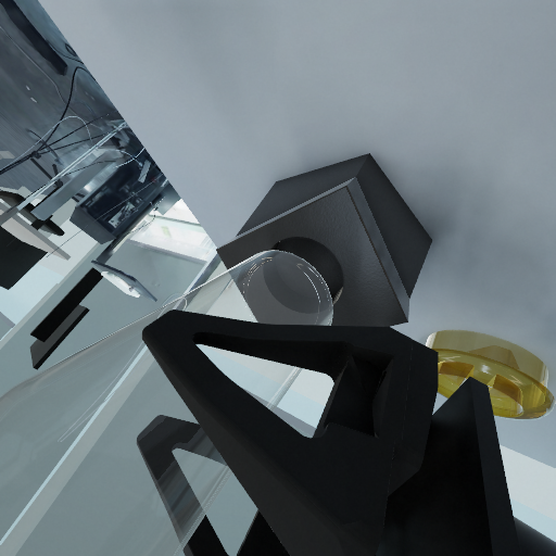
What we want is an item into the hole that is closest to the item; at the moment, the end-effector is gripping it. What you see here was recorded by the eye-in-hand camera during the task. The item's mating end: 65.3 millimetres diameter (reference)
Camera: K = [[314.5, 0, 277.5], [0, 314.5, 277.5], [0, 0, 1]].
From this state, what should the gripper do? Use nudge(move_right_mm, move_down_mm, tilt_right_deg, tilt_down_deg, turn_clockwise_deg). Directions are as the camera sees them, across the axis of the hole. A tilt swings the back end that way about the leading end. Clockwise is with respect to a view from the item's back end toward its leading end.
nudge(-6.6, 12.5, 6, 3, 0)
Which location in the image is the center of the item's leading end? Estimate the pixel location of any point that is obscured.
[283, 300]
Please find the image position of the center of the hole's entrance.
[301, 277]
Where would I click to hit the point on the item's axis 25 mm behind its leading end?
[262, 318]
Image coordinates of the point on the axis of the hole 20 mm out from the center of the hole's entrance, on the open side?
[293, 288]
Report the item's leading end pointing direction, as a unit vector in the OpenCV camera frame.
[0.47, -0.35, 0.81]
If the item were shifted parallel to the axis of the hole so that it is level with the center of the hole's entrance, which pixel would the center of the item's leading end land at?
[310, 263]
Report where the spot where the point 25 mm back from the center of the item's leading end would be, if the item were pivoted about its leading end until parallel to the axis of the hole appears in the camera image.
[267, 321]
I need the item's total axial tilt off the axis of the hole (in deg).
7
